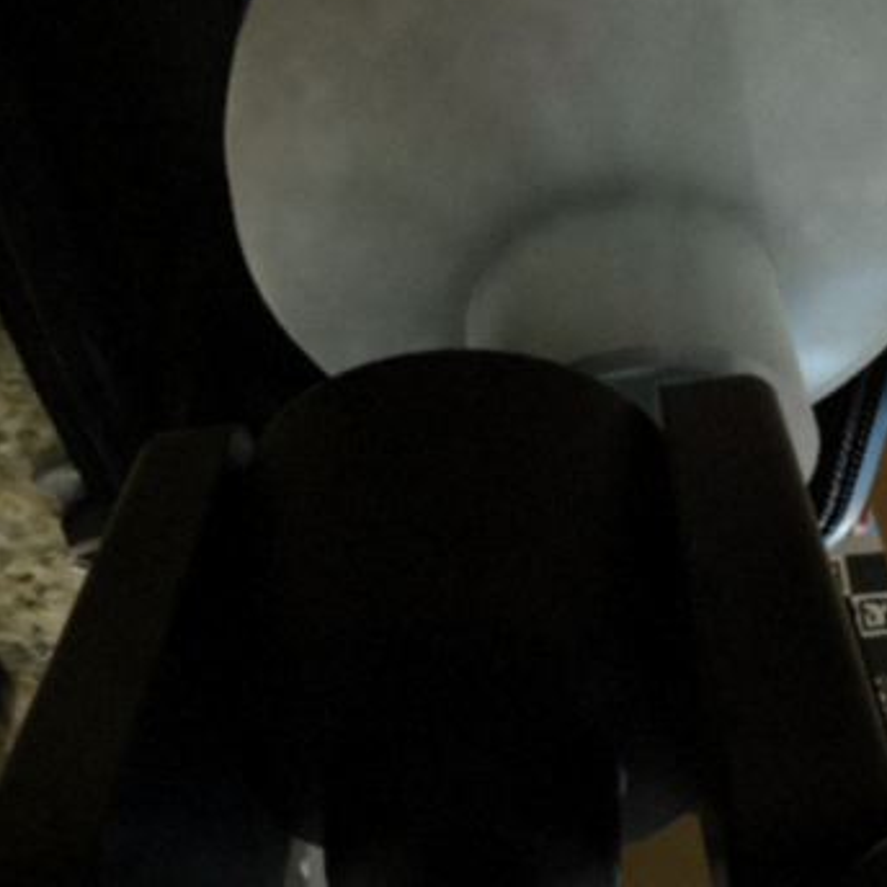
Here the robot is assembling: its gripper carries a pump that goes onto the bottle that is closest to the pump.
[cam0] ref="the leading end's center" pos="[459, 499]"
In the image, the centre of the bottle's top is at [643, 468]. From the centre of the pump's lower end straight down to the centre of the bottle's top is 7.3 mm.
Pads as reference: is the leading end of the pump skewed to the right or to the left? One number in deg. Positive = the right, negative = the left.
0
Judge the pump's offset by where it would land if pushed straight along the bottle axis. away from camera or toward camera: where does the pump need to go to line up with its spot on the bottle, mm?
away from camera, 7 mm
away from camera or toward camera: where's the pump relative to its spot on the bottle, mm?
toward camera, 7 mm
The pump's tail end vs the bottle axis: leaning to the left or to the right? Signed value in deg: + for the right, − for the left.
0
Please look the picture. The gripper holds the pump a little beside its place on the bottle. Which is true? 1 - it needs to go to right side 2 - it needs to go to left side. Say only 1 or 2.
1
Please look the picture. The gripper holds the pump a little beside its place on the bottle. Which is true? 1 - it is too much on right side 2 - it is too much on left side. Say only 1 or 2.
2
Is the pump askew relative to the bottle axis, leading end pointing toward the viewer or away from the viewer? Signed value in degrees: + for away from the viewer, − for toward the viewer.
1
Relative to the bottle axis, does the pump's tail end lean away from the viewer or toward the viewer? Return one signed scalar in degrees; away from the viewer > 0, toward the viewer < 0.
-1
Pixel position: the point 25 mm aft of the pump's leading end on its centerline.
[468, 872]
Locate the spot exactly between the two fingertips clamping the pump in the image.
[470, 536]
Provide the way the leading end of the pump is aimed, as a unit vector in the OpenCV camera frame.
[0.03, -0.73, 0.69]
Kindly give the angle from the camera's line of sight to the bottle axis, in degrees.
50°
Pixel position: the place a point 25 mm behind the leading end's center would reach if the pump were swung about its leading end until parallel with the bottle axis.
[470, 875]
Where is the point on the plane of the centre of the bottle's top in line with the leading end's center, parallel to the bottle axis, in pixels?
[457, 416]
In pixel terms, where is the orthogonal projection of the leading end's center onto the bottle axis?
[656, 551]
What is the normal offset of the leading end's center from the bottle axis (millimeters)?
14 mm
